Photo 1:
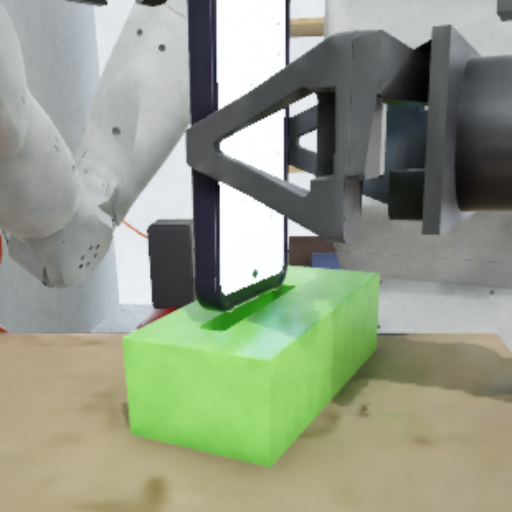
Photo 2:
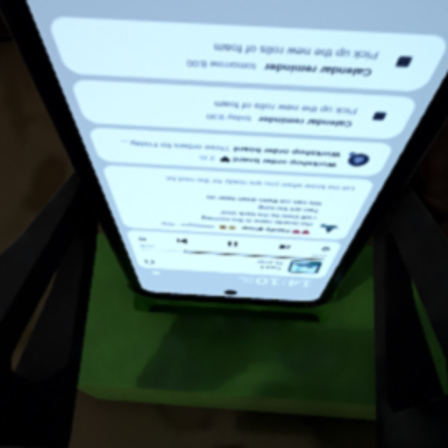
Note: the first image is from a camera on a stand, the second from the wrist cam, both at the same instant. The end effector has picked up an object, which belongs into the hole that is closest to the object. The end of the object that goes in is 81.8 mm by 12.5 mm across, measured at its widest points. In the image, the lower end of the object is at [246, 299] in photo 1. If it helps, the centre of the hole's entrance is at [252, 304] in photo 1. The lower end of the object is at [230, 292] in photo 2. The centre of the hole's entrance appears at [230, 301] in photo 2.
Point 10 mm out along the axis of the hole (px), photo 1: [251, 284]
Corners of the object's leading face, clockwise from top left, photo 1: [201, 313], [263, 285], [283, 287], [224, 315]
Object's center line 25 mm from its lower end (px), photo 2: [231, 268]
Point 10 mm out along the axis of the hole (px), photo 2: [229, 293]
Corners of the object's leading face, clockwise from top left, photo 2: [152, 275], [310, 284], [310, 310], [148, 300]
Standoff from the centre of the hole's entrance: 2.6 mm
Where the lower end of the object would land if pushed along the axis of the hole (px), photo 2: [230, 294]
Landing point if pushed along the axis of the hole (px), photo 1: [246, 304]
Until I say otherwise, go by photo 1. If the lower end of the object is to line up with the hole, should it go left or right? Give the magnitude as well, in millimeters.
2.8 mm right
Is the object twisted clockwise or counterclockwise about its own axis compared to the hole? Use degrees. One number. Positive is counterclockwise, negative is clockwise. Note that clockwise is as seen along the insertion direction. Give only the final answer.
1
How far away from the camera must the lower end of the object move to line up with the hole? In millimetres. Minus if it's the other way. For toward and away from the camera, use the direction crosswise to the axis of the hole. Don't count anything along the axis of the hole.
-1.3
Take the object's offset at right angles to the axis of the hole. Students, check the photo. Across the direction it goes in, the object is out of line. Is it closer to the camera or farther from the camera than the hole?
Farther
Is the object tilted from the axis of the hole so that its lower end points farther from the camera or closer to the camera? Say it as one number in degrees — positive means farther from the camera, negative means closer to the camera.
-3
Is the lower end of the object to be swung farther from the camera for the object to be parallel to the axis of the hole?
Yes
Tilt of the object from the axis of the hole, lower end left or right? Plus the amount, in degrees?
1 degree left
